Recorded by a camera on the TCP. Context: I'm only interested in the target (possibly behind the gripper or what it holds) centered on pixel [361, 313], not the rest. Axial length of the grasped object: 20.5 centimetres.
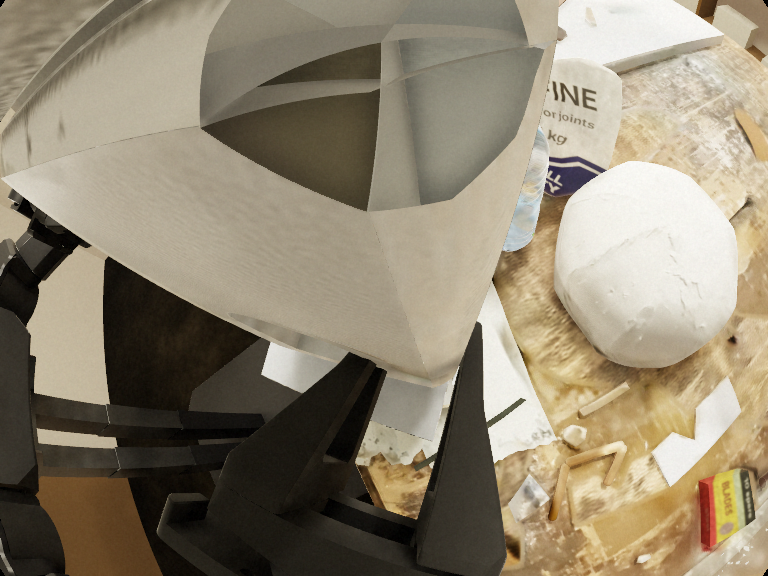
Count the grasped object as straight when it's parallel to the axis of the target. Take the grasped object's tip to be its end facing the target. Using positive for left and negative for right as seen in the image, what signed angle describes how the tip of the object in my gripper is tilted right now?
7.5°
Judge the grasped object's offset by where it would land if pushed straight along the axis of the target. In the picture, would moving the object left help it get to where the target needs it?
Yes
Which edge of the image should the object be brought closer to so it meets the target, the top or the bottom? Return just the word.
bottom
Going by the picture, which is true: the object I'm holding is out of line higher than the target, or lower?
higher
